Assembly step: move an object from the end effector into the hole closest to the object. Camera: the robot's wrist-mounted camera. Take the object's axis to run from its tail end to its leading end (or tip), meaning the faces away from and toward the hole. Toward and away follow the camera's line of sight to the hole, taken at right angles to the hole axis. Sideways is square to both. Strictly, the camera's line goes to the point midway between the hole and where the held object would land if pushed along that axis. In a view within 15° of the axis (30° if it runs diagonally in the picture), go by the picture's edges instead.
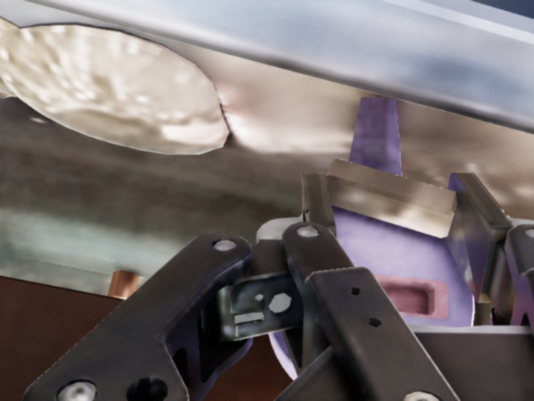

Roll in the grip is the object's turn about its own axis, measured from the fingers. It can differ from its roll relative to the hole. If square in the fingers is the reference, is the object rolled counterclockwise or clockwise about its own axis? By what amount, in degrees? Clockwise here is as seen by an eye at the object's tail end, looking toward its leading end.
21 deg clockwise

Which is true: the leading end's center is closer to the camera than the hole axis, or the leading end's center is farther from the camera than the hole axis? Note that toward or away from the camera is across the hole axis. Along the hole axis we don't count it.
farther

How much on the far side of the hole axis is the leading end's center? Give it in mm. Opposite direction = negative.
+25

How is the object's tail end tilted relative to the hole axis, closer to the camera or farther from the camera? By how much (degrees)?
9 deg farther

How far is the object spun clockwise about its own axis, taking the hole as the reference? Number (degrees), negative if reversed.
+14

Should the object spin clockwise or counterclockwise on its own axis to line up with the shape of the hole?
counterclockwise

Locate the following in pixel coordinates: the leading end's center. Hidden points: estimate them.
(386, 211)

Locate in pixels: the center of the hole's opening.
(367, 291)

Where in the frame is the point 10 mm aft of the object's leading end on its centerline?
(391, 192)

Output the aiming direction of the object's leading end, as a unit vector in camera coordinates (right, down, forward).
[0.04, 0.58, 0.81]

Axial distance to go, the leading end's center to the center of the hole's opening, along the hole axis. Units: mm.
4 mm

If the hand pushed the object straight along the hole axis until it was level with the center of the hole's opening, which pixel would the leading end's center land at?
(385, 216)
